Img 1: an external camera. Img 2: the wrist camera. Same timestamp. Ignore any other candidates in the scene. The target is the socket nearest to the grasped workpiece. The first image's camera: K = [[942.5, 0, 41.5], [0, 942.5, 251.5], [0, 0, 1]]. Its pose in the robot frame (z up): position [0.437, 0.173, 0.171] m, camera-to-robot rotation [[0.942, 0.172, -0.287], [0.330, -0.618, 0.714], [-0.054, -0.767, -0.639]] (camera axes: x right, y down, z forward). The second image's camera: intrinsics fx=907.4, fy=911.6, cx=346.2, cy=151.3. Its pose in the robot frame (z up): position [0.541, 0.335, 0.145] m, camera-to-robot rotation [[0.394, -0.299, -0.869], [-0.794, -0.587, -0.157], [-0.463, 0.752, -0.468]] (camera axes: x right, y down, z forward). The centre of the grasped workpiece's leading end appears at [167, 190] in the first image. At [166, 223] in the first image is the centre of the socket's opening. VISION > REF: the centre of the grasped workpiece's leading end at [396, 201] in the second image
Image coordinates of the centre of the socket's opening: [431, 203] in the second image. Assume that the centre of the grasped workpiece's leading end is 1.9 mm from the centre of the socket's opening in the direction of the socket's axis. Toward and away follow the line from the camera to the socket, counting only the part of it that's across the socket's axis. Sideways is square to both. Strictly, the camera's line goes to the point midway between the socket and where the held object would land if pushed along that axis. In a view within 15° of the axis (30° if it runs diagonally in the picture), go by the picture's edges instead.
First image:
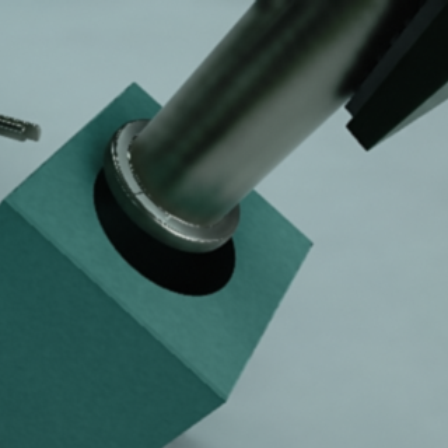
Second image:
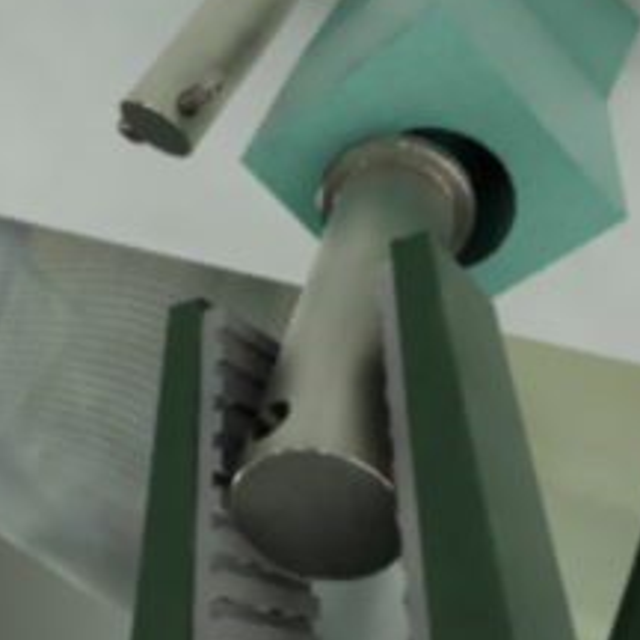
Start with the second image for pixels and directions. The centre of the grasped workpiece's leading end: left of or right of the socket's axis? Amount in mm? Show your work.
Leading end at [396, 201], socket at [431, 203]
Gap along the axis ≈ 1.9 mm
Pushed straight in, it lands at [398, 195]
Its miss has a component of 33.8 px left
Scale that way ≈ 5.94 px/mm
Offset = 33.8 / 5.94 = 5.7 mm
Answer: Left, 5.7 mm
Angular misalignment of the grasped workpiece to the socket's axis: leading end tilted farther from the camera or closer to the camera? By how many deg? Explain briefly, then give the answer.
If it were straight, the grasped workpiece would be seen about 32° from end-on
It's seen about 31° from end-on
Its tail end leans 32 - 31 = 1° closer to the camera, so its leading end points farther from the camera
Answer: Farther, 1°
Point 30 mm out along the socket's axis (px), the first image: [283, 105]
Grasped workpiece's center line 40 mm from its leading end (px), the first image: [330, 20]
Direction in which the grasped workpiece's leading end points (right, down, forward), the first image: [-0.48, 0.55, 0.68]
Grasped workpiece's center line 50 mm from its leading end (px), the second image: [344, 412]
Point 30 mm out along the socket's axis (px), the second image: [412, 313]
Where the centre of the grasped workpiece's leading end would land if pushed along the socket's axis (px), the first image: [160, 196]
